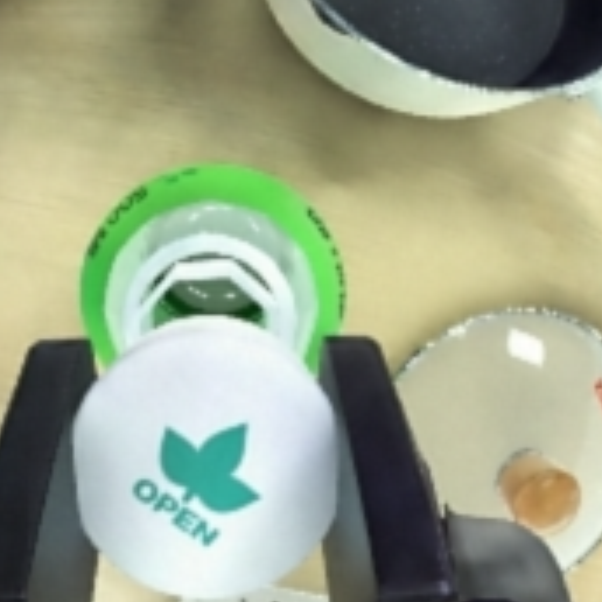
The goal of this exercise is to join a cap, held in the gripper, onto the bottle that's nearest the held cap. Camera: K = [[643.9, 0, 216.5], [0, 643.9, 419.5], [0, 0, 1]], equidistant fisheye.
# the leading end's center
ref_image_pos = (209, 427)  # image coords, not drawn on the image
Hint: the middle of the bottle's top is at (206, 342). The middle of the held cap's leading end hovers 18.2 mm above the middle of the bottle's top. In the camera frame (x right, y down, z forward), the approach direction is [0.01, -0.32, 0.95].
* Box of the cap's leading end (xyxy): [99, 315, 319, 531]
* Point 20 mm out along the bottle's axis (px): (202, 375)
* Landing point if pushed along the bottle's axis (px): (211, 389)
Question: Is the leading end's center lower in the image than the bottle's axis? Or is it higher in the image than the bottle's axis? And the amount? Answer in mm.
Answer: Lower, 8 mm
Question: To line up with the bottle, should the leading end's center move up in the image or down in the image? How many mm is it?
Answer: Up, 8 mm
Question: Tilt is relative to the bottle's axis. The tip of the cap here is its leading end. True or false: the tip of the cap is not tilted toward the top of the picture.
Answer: True
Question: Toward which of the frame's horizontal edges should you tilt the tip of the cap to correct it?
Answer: Toward the top edge
